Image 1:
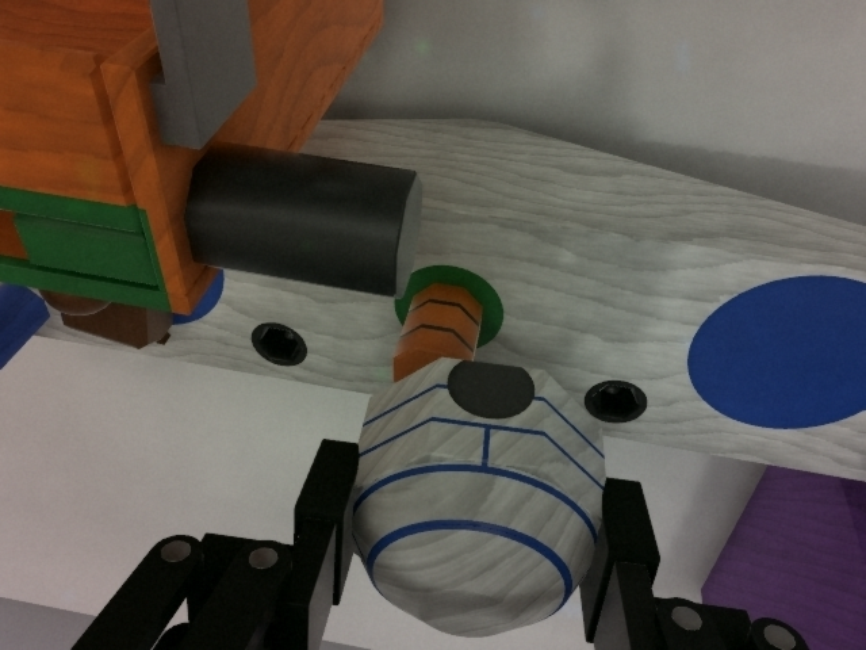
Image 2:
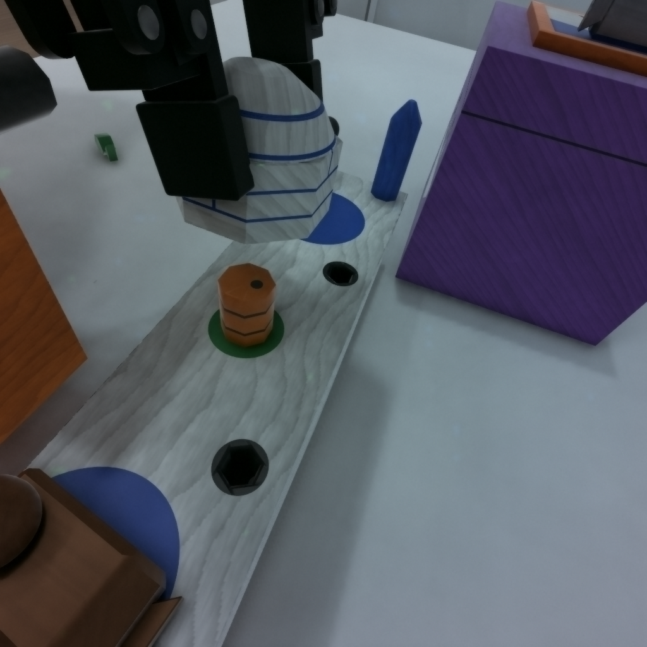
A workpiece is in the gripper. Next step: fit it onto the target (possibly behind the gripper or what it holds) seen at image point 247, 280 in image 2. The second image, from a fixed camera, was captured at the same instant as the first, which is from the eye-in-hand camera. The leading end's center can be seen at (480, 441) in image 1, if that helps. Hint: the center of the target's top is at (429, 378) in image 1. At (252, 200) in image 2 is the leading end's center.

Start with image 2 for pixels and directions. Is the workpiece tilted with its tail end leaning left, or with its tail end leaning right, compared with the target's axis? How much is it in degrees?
right, 2.2 degrees
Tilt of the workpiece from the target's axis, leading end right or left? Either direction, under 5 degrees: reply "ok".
ok
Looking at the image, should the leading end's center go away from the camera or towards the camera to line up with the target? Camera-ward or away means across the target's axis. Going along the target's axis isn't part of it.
towards
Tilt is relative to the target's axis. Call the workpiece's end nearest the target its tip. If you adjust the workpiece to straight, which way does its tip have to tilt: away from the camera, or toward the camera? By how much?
Away from the camera, 3.2 degrees
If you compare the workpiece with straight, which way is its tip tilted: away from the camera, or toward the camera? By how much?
Toward the camera, 3.2 degrees
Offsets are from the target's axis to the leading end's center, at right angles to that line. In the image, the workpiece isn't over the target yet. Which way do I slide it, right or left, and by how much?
Left, 1.3 mm
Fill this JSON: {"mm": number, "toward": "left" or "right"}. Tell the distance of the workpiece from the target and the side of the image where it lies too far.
{"mm": 1.3, "toward": "right"}
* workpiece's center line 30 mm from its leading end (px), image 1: (465, 609)
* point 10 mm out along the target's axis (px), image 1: (419, 416)
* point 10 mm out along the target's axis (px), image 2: (247, 252)
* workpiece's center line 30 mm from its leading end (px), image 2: (259, 71)
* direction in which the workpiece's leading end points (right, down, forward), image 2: [-0.18, 0.68, 0.71]
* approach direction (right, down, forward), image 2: [-0.15, 0.64, 0.75]
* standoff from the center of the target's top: 17.3 mm
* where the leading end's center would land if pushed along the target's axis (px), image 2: (252, 251)
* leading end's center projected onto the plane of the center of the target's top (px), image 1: (492, 372)
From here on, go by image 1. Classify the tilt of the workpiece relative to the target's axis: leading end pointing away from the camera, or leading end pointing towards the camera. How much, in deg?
towards, 0.2 degrees
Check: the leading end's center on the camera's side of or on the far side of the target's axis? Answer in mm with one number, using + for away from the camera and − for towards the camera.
-5.4
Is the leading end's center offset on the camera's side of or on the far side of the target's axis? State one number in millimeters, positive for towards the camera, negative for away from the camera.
5.4
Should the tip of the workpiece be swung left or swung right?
It should be swung right.
